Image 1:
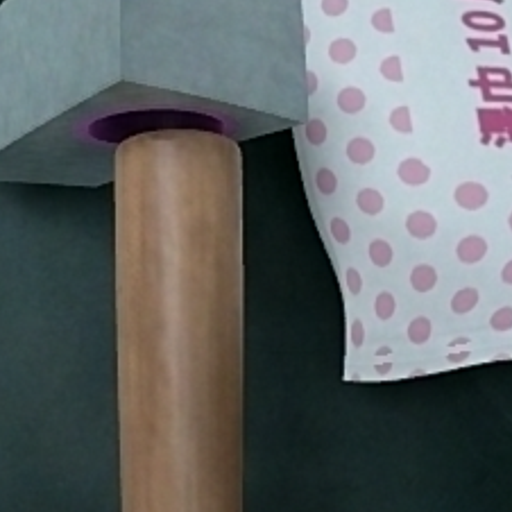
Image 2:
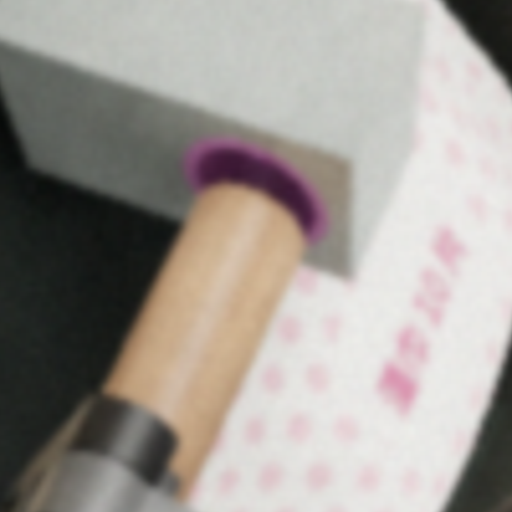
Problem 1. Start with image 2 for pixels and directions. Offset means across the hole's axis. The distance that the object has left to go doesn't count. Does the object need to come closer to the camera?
Yes.
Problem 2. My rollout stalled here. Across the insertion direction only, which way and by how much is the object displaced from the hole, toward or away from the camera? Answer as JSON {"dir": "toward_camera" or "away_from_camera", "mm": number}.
{"dir": "away_from_camera", "mm": 4.8}
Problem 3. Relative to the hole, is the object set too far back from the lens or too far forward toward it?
Too far back from the lens, 4.8 mm.
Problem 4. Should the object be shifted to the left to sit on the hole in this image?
Yes
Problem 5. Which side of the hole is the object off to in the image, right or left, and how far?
Right, 1.8 mm
